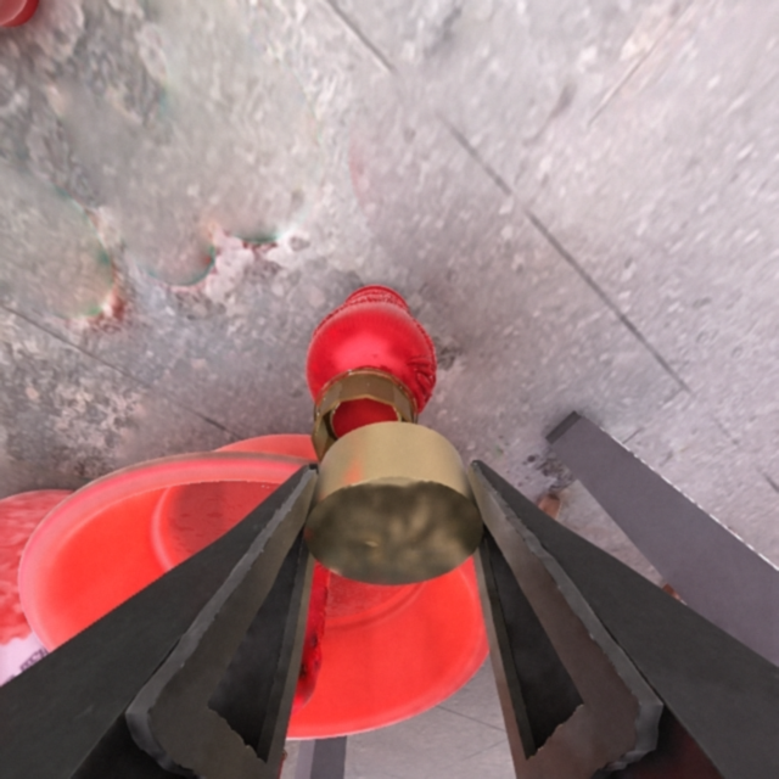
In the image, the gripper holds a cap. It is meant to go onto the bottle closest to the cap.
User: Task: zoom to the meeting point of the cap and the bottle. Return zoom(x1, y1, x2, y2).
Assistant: zoom(260, 280, 520, 540)
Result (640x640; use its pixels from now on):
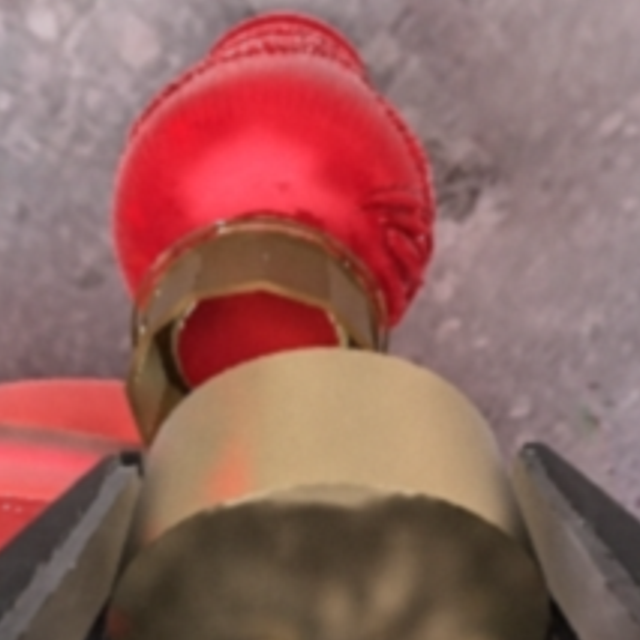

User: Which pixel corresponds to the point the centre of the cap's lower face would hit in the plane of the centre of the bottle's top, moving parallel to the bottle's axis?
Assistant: x=320, y=394

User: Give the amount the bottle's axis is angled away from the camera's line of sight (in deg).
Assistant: 34

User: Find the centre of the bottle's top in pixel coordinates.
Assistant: x=255, y=397

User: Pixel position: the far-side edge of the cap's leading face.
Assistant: x=316, y=596

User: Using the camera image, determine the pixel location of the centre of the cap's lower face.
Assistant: x=324, y=485

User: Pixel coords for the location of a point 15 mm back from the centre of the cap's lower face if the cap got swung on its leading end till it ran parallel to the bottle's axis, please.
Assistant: x=327, y=572

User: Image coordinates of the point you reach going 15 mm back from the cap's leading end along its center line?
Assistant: x=327, y=582

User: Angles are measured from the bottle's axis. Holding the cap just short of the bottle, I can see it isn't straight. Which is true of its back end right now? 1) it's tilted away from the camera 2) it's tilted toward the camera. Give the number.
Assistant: 1

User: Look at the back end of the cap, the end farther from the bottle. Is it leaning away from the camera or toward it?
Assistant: Away

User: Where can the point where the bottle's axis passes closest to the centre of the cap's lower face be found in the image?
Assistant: x=246, y=489
